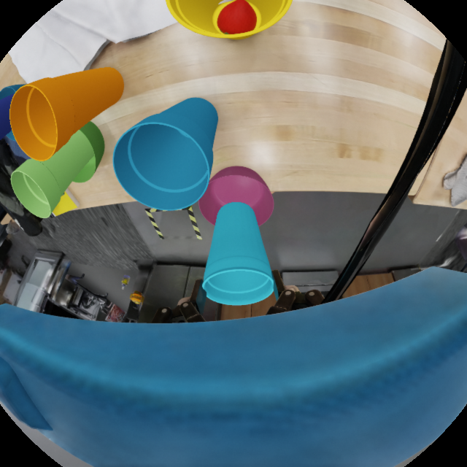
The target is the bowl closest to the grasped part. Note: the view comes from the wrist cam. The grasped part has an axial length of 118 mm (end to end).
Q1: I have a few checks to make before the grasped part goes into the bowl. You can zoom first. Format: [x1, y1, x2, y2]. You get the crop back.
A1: [120, 110, 330, 320]
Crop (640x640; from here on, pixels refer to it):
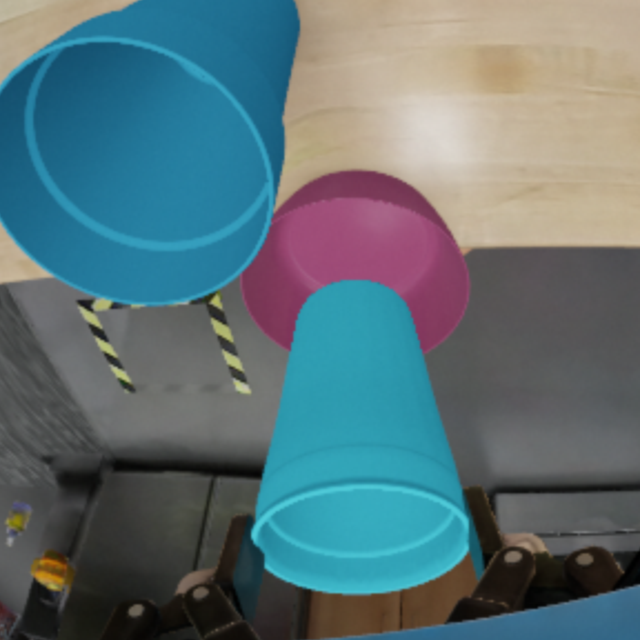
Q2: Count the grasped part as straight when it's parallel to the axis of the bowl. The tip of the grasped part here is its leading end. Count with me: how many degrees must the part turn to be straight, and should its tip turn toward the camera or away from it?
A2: 5 degrees, toward the camera.
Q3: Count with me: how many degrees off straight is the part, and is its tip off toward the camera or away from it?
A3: 5 degrees, away from the camera.
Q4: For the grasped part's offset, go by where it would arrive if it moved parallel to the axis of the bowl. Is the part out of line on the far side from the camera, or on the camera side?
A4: On the camera side, 11.5 mm.
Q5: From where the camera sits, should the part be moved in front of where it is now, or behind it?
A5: behind
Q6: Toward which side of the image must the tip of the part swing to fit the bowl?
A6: Right
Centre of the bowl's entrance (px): [354, 293]
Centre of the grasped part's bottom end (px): [354, 323]
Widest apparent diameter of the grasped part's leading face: 112 px
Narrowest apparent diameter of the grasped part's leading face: 86 px
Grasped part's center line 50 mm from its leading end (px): [356, 402]
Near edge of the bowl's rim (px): [361, 198]
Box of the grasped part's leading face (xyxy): [298, 277, 410, 363]
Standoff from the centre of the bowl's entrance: 33.7 mm
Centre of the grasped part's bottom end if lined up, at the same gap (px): [350, 339]
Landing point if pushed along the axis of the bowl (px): [358, 276]
